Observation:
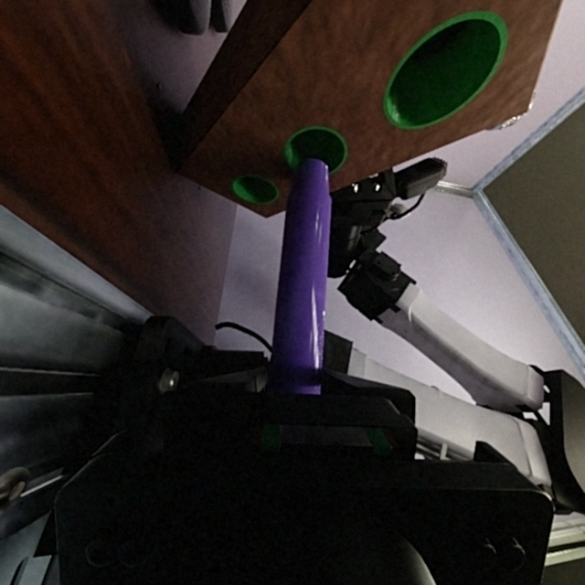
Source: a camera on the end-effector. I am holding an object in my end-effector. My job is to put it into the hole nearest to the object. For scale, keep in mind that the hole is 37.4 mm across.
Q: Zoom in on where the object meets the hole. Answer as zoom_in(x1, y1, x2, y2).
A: zoom_in(170, 40, 460, 330)
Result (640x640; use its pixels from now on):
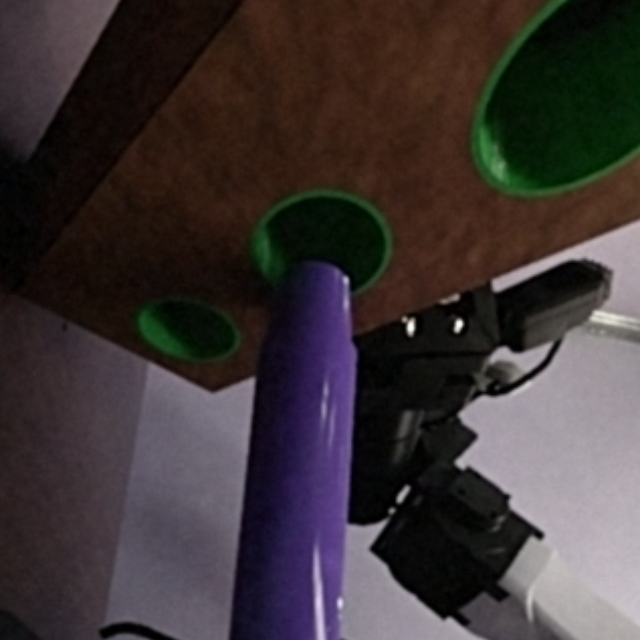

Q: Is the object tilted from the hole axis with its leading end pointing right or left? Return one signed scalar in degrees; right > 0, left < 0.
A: 1

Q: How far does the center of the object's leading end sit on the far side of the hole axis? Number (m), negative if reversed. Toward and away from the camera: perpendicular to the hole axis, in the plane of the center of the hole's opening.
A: 0.0119

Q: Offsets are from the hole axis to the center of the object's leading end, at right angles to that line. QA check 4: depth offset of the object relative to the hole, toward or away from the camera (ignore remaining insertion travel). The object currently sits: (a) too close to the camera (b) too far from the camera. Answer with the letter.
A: b
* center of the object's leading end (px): [312, 287]
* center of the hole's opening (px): [320, 255]
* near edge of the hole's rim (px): [324, 196]
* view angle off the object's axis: 53°
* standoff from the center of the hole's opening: 0.0009 m
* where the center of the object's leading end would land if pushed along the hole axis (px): [312, 285]
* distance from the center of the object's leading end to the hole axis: 0.0120 m
